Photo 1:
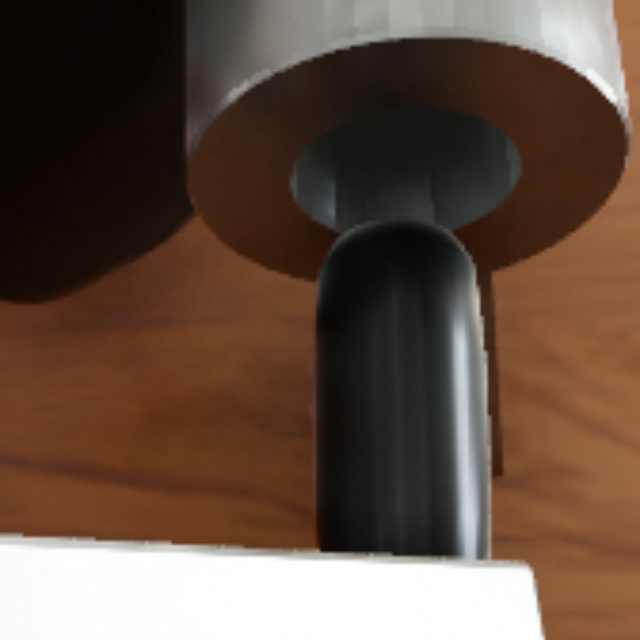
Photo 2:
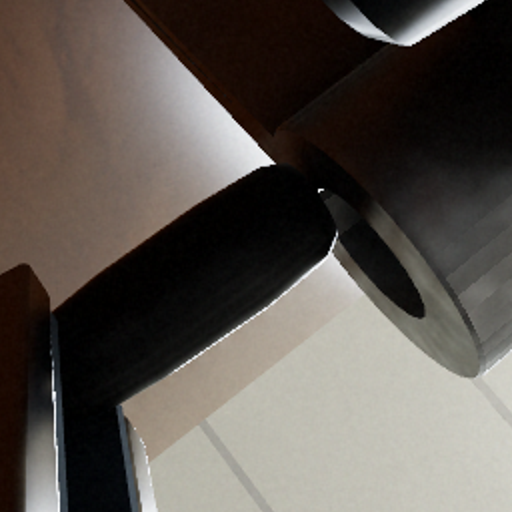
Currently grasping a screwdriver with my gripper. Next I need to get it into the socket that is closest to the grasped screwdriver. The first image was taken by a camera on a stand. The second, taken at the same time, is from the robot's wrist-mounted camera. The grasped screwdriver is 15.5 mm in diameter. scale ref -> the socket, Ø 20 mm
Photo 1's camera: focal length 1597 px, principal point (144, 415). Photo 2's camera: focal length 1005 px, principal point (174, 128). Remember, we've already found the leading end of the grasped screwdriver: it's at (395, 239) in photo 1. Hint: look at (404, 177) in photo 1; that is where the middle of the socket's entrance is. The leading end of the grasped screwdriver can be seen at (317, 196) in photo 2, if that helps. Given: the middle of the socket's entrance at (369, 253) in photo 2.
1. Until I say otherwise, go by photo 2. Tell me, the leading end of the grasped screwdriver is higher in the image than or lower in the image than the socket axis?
Higher
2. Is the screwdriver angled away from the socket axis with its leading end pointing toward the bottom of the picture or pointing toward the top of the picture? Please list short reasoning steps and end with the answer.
Leading end at (317, 196)
30 mm back along its center line: (123, 331)
If it were straight, that would be at (130, 341)
The difference has a component of 11.8 px toward the top of the picture
At about 8.17 px/mm, that's 11.8 / 8.17 = 1.4 mm
Its tail end leans asin(1.4 / 30) = 3° that way, so its leading end points toward the bottom of the picture
=> Down
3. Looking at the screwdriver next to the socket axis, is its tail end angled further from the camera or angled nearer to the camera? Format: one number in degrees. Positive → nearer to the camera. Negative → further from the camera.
2
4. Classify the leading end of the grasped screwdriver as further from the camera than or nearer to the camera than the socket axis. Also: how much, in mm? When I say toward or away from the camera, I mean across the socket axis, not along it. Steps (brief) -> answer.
Photo 2: leading end at (317, 196), socket at (369, 253)
Photo 1: leading end at (395, 239), socket at (404, 177)
Let g be the gap along the axis, d the offset away from photo 2's camera, and s the offset downward in photo 2
s ≈ -9.6 mm
In photo 2 it looks 0.5 mm out along the axis: 0.98 g + 0.22 d + 0.01 s = 0.5
In photo 1 it looks -1.3 mm across the axis (right is positive): 0.95 d + 0.31 s = -1.3
Solving: g = 0.2 mm, d = 1.8 mm
=> Further, 1.8 mm
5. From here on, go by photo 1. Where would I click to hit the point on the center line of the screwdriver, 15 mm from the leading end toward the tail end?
(398, 384)
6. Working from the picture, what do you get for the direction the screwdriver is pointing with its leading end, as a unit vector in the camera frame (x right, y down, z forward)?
[0.04, -0.91, 0.40]
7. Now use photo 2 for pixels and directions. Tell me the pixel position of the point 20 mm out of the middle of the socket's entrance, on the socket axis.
(243, 353)
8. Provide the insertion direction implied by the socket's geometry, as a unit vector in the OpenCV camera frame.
[0.79, -0.59, 0.15]
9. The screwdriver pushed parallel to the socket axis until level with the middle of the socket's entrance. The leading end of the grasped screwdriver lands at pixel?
(318, 195)
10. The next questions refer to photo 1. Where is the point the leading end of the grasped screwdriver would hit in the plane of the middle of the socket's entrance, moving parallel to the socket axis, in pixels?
(395, 237)
